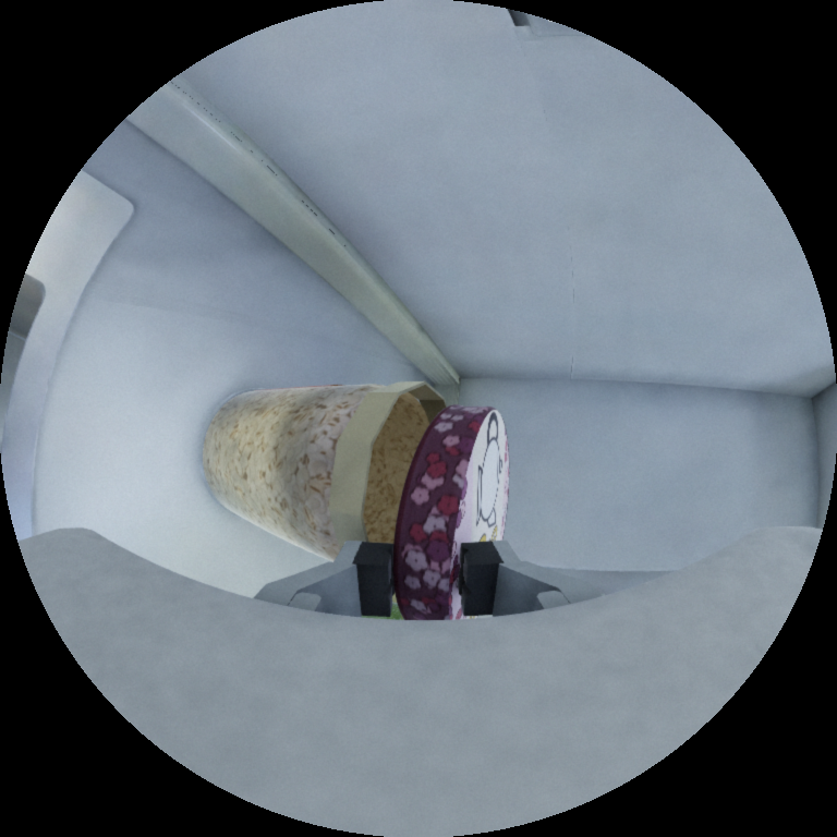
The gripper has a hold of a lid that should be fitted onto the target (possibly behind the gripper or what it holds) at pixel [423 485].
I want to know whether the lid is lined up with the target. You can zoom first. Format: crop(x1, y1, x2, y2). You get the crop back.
crop(100, 300, 580, 780)
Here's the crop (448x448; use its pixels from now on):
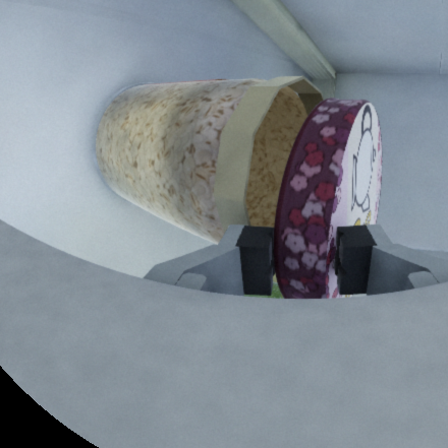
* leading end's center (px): (327, 204)
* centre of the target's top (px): (301, 173)
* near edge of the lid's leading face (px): (274, 203)
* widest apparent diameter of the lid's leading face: 212 px
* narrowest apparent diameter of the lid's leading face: 76 px
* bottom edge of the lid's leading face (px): (310, 300)
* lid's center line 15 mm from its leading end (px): (357, 208)
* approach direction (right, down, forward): [-0.90, -0.03, 0.44]
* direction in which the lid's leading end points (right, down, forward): [-0.89, -0.02, 0.45]
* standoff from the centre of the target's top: 14.1 mm
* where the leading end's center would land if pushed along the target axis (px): (301, 199)
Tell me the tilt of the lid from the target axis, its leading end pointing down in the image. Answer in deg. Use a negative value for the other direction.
0
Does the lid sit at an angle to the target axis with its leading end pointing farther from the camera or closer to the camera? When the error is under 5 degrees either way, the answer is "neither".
neither
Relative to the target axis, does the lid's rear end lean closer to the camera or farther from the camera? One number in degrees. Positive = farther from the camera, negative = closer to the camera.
-1
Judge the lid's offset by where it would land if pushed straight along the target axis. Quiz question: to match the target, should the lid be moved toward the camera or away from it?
Toward it
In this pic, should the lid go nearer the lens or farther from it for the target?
Nearer
